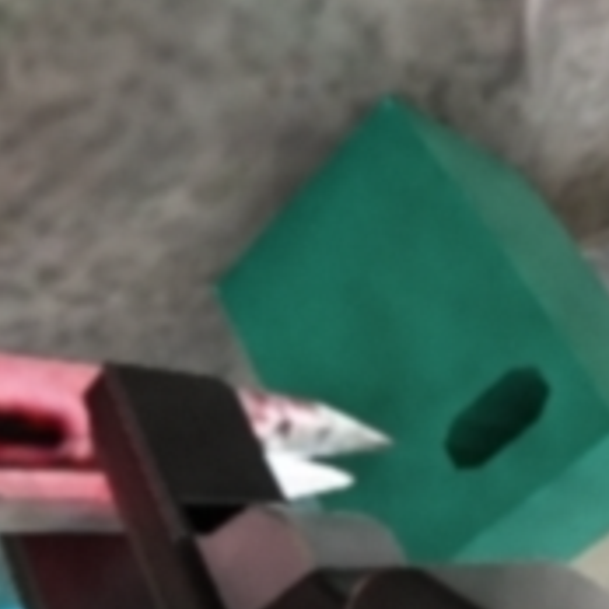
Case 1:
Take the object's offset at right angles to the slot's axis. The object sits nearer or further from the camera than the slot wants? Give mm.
Further, 21.7 mm.

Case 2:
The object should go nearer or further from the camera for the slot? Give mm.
Nearer, 21.7 mm.

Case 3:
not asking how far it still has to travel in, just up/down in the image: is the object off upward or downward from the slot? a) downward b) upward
a
